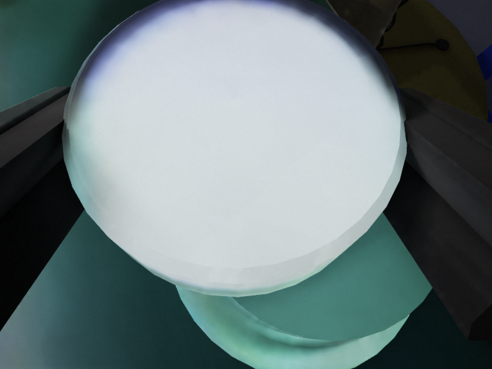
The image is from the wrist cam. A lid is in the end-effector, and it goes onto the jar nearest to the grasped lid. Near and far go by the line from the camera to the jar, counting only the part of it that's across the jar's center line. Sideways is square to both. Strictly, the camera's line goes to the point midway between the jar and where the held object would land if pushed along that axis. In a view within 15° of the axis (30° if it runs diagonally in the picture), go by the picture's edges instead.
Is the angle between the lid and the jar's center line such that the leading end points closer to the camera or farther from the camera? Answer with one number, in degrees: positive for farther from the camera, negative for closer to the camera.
-2

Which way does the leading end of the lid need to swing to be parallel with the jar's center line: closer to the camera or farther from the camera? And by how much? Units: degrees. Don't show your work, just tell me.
farther, 2 deg

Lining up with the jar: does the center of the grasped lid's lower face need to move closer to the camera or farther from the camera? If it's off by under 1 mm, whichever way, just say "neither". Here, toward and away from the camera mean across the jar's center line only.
closer

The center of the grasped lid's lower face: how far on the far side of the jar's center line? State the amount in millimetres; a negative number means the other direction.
2.9

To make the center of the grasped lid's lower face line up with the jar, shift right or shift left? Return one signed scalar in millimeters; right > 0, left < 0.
22.7

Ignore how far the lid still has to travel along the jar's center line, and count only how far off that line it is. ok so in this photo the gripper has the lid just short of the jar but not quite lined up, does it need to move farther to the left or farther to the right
farther to the right

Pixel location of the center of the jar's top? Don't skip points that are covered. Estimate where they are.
(318, 195)

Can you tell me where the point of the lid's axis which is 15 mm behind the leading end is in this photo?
(234, 111)

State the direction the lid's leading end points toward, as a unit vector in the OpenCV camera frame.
[0.01, 0.48, 0.88]

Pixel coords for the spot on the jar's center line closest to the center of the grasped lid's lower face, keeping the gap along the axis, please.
(323, 189)

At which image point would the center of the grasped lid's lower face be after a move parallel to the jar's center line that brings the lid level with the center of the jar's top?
(233, 153)
